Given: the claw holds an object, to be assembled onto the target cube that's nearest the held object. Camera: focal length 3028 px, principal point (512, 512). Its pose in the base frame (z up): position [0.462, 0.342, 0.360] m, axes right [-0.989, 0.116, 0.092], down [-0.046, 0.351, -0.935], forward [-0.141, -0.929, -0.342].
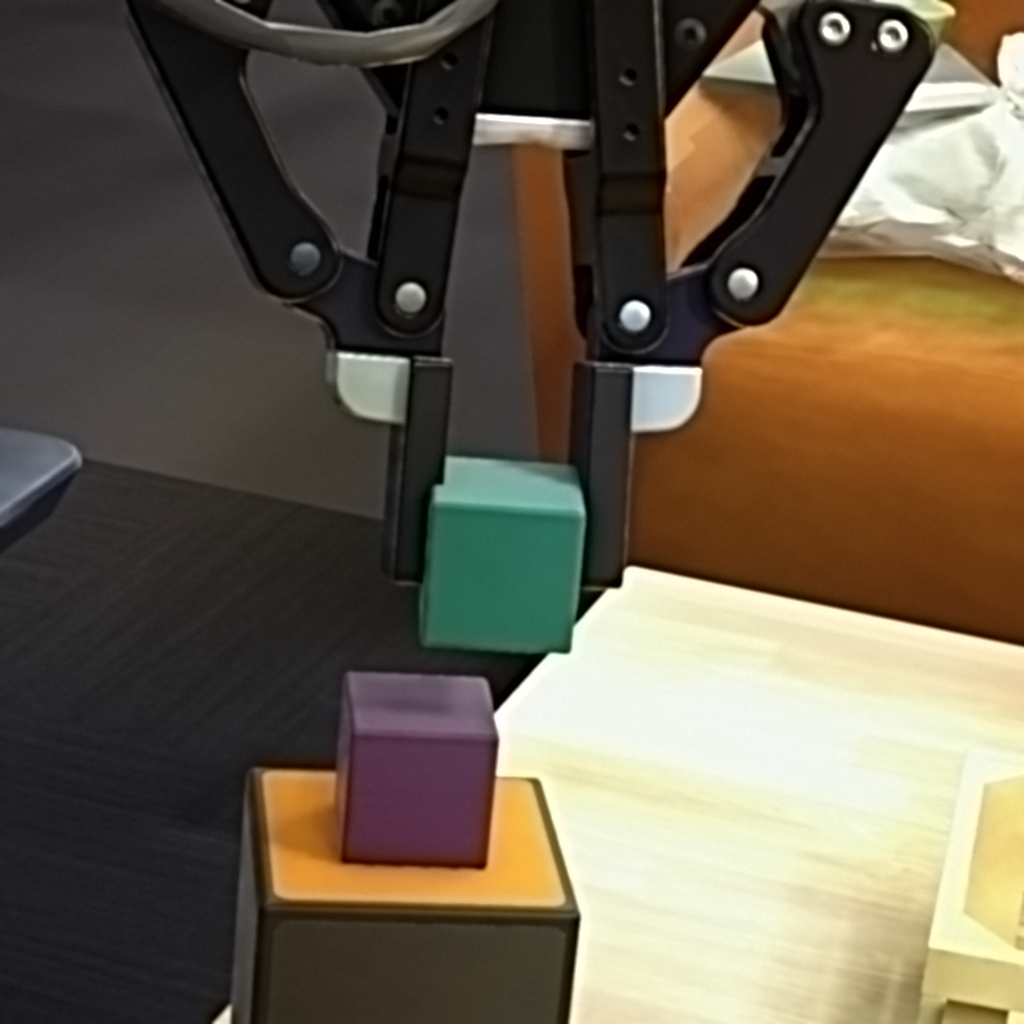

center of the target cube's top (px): (421, 702)
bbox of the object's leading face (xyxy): [419, 593, 572, 657]
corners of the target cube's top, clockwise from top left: (343, 669), (487, 676), (502, 737), (350, 730)
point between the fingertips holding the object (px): (499, 572)
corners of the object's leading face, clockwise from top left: (419, 593), (564, 603), (572, 657), (419, 647)
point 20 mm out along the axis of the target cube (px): (430, 594)
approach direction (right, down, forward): [-0.09, 0.94, 0.34]
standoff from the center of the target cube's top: 16.3 mm
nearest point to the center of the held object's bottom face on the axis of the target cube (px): (429, 614)
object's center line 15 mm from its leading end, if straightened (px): (502, 541)
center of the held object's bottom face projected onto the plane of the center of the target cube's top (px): (485, 713)
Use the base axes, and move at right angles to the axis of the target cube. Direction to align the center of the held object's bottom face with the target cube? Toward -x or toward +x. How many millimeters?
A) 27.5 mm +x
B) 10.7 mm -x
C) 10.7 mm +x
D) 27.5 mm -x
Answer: C
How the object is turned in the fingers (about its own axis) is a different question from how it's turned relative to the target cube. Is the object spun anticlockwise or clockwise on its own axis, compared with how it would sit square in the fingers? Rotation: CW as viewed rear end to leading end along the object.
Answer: clockwise
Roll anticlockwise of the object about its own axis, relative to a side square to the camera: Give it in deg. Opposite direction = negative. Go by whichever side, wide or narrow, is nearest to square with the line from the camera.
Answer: +3
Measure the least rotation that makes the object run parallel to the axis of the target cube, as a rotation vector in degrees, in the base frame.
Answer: [-1, 0, 0]
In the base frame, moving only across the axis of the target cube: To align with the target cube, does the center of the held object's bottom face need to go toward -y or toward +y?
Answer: -y
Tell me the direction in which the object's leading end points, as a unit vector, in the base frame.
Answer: [-0.01, 0.02, -1.00]
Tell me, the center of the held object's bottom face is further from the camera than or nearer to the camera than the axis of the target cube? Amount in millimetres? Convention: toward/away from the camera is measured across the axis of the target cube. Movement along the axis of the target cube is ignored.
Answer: nearer, 1.8 mm
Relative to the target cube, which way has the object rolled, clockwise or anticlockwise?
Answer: clockwise
